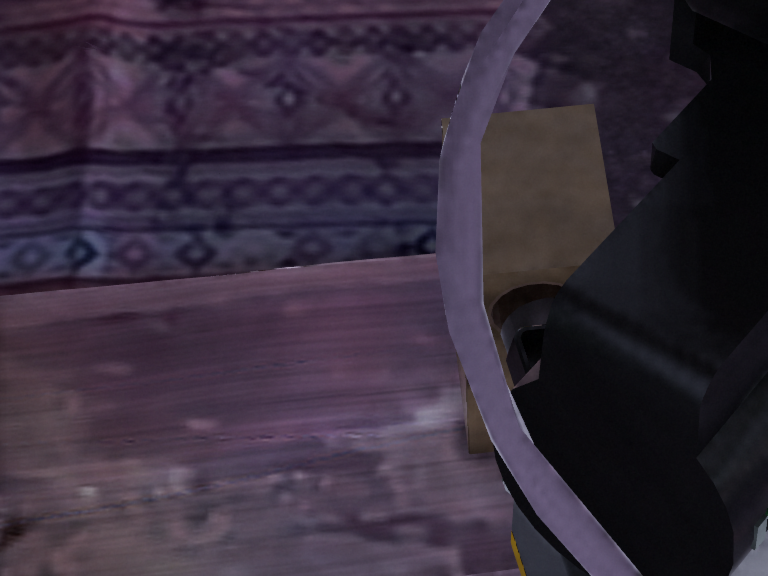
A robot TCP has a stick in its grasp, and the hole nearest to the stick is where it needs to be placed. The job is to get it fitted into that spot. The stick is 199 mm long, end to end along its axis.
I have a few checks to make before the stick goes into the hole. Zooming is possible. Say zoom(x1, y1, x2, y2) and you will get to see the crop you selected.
zoom(440, 210, 610, 380)
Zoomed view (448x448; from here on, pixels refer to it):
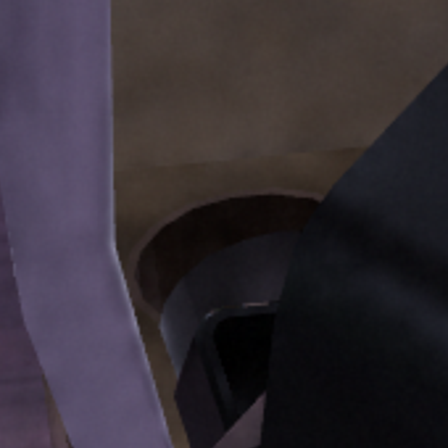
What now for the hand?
Swing the stick's back end 10 degrees to the left, pivoting on its leading end. Shift the stick 1.5 mm away from the viewer. Then push it straight in.
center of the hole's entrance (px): (252, 263)
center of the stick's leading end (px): (263, 301)
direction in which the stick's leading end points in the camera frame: [-0.25, -0.74, 0.62]
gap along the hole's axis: 6.2 mm
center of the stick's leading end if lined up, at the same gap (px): (259, 310)
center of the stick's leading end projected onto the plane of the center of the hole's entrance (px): (257, 254)
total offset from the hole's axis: 1.7 mm
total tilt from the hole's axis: 10 degrees
